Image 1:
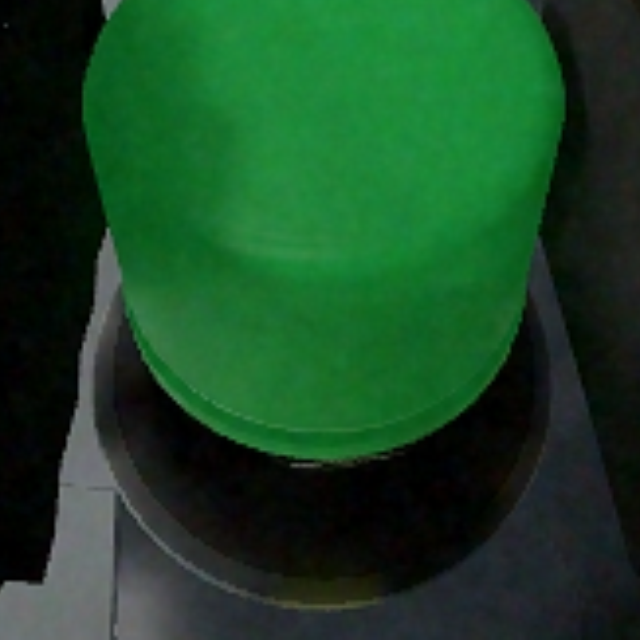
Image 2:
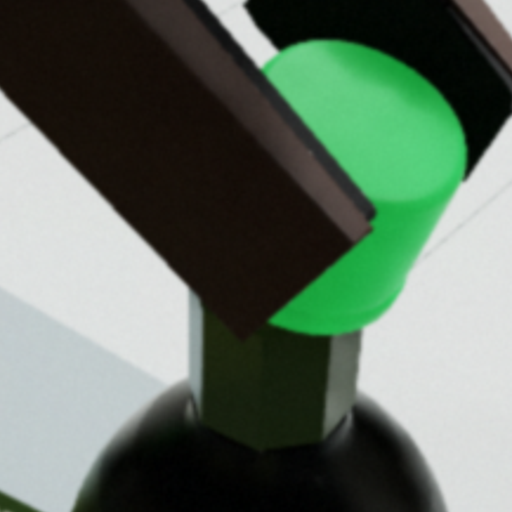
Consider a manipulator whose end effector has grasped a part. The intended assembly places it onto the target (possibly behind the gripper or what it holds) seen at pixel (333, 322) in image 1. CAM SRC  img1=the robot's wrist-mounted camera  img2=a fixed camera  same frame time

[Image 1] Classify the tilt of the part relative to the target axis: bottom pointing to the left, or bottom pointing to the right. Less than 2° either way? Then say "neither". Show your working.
Bottom at (324, 279)
20 mm back along its center line: (323, 113)
If it were straight, that would be at (331, 209)
The difference has a component of 7.5 px to the left
At about 16.82 px/mm, that's 7.5 / 16.82 = 0.4 mm
Its tail end leans asin(0.4 / 20) = 1° that way, so its bottom points to the right
Final answer: neither
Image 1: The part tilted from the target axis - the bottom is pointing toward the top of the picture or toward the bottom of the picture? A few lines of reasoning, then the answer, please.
Bottom at (324, 279)
20 mm back along its center line: (323, 113)
If it were straight, that would be at (331, 209)
The difference has a component of 102.8 px toward the top of the picture
At about 15.71 px/mm, that's 102.8 / 15.71 = 6.5 mm
Its tail end leans asin(6.5 / 20) = 19° that way, so its bottom points toward the bottom of the picture
Final answer: Down
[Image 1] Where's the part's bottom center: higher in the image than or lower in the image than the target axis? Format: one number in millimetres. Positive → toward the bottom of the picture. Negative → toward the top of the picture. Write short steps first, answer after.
Bottom at (324, 279), target at (333, 322)
Gap along the axis ≈ 6.7 mm
Pushed straight on, it lands at (323, 295)
Its miss has a component of 26.6 px toward the top of the picture
Scale that way ≈ 11.53 px/mm
Offset = 26.6 / 11.53 = 2.3 mm
Final answer: -2.3
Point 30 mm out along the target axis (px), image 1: (347, 234)
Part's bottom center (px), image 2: (298, 245)
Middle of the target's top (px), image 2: (278, 279)
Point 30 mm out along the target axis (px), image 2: (290, 94)
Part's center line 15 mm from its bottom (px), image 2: (336, 172)
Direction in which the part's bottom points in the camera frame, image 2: [-0.35, 0.57, 0.74]
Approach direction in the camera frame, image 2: [-0.08, 0.75, 0.66]
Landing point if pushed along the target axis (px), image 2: (295, 283)
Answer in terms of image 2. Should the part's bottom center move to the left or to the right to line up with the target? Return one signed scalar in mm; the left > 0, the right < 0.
2.4
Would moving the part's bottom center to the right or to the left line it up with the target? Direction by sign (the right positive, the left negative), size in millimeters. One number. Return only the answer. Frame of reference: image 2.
-2.4
